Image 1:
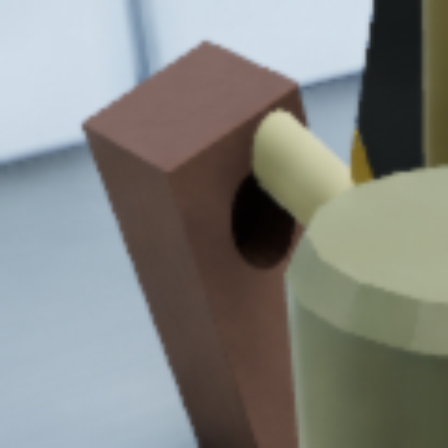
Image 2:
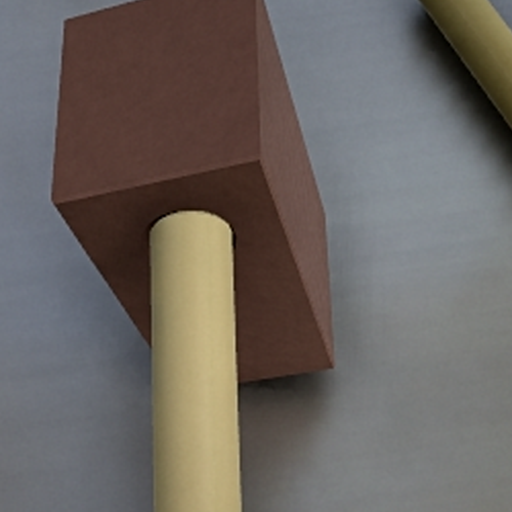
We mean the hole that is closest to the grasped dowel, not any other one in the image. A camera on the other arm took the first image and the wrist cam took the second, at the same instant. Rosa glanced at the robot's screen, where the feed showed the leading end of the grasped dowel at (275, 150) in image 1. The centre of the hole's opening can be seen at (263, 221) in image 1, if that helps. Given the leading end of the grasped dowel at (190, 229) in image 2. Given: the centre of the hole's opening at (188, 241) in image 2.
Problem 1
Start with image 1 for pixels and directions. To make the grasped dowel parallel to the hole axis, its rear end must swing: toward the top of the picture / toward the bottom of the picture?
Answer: up
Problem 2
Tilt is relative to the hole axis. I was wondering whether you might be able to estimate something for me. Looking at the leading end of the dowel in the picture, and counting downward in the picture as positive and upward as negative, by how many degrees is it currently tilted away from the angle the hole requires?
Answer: -8°
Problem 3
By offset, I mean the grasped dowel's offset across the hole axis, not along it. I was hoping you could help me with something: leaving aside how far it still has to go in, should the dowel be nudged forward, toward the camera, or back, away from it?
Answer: back
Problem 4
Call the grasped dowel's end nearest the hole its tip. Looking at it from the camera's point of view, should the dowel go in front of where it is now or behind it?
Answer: behind
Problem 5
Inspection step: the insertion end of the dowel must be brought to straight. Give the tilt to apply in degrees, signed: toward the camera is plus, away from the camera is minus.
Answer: -5°
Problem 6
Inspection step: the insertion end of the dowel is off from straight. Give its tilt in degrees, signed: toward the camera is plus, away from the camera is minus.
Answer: 5°
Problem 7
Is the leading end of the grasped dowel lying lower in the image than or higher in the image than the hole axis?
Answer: higher
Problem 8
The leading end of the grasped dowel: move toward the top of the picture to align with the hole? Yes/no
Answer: no
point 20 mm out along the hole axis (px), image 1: (329, 258)
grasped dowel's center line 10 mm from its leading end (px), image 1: (311, 184)
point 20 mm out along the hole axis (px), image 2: (188, 384)
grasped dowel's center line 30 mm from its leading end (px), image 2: (196, 489)
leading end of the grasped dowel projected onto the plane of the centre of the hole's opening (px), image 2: (190, 193)
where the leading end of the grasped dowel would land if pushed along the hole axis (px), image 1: (259, 142)
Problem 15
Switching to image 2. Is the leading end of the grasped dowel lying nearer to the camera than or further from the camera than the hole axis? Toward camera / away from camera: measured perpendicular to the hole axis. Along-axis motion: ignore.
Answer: nearer
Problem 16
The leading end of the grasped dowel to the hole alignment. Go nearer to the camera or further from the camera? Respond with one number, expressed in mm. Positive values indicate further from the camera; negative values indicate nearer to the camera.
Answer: 8.8
